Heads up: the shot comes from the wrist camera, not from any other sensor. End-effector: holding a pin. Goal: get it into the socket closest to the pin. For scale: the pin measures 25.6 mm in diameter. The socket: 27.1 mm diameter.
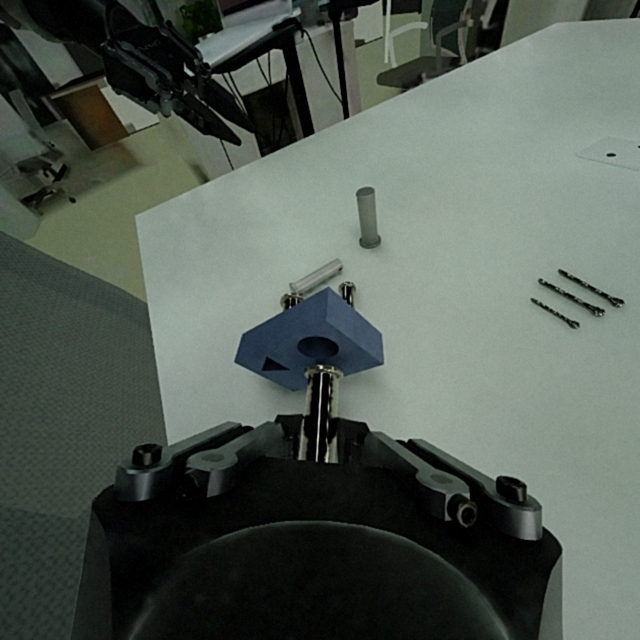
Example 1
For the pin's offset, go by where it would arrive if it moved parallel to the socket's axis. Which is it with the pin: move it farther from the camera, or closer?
Move it closer to the camera, 13 mm.

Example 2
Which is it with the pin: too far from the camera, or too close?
Too far from the camera, 13 mm.

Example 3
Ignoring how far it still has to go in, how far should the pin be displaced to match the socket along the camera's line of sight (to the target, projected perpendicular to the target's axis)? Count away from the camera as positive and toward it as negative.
-13 mm

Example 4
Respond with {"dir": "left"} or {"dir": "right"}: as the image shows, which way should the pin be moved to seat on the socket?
{"dir": "left"}

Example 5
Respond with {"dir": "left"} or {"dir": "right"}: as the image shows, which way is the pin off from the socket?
{"dir": "right"}

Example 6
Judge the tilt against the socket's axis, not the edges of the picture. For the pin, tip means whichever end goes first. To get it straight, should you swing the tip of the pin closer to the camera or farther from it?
farther

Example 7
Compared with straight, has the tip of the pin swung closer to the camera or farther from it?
closer

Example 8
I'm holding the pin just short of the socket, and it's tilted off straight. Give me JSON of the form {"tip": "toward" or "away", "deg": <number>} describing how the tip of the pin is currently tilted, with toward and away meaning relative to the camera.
{"tip": "toward", "deg": 8}
